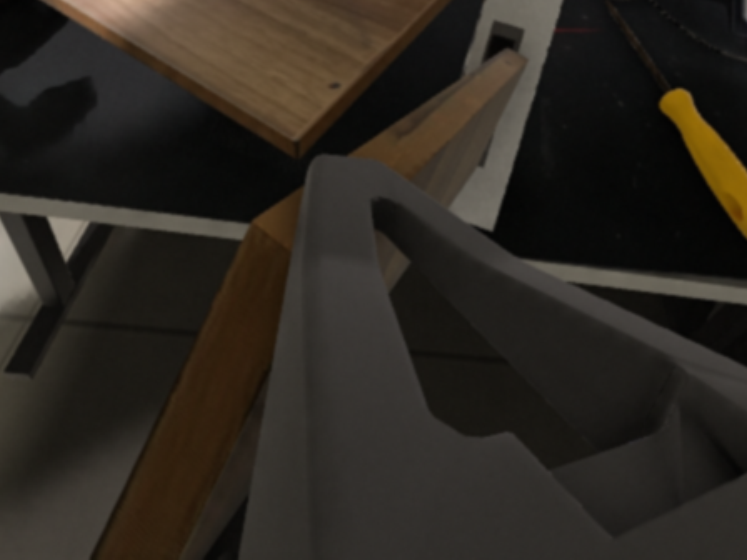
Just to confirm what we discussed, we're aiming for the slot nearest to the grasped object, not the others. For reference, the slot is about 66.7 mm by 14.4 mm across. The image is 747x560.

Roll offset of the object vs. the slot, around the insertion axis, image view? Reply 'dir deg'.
cw 9.3
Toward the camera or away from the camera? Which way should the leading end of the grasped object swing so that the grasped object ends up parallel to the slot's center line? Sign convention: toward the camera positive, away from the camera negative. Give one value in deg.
8.7
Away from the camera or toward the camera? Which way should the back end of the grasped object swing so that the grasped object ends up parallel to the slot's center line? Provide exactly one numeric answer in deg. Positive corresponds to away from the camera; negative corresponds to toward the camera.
8.7
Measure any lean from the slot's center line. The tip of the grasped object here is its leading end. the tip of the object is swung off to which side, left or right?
right
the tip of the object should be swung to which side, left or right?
left
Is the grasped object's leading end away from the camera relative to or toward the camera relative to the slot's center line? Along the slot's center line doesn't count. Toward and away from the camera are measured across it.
Away
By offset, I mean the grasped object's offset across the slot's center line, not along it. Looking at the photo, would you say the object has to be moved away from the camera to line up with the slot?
No
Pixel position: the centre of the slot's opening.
(488, 94)
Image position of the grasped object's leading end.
(490, 109)
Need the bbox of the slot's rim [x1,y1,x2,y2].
[459, 33, 518, 154]
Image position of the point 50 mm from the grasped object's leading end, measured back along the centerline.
(465, 136)
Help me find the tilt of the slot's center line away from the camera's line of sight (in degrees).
22.1 deg
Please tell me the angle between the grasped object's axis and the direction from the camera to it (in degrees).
18.2 deg
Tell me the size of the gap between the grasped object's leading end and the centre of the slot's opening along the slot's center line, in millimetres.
15 mm
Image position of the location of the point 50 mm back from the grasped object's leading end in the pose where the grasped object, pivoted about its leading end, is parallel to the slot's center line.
(485, 158)
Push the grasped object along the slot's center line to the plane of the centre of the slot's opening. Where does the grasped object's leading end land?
(491, 97)
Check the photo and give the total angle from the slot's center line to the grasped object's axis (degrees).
13.9 deg
